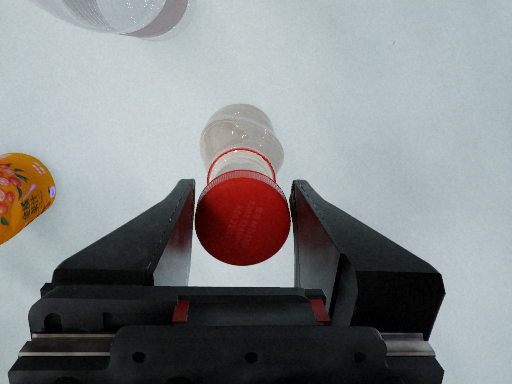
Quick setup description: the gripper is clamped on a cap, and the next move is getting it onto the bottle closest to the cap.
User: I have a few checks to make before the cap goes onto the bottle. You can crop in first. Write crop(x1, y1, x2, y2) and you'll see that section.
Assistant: crop(160, 80, 350, 270)
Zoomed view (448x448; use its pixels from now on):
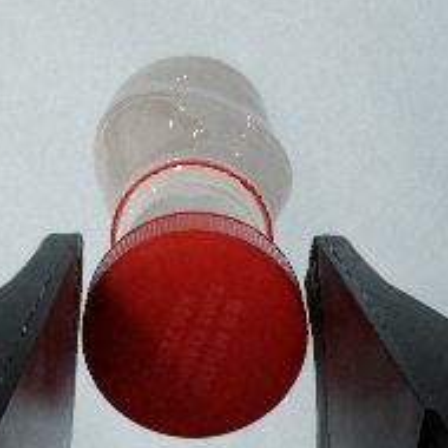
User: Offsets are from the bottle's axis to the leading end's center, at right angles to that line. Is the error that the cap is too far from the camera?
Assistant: No
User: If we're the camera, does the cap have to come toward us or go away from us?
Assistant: away from us
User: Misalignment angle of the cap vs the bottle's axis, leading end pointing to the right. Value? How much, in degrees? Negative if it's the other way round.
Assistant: -1
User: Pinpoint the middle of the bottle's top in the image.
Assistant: (191, 256)
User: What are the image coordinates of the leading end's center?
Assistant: (194, 315)
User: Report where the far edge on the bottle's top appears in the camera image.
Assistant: (188, 323)
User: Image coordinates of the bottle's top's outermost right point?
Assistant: (264, 260)
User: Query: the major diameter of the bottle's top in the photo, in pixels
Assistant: 146 px
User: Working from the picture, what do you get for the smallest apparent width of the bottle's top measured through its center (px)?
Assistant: 135 px
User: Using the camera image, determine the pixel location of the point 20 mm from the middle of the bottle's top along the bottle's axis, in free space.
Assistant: (189, 289)
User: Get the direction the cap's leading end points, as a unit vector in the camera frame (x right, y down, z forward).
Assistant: [-0.04, -0.34, 0.94]
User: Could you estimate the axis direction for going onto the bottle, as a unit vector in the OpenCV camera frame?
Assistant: [-0.02, -0.36, 0.93]
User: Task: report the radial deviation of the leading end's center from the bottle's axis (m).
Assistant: 0.0060 m
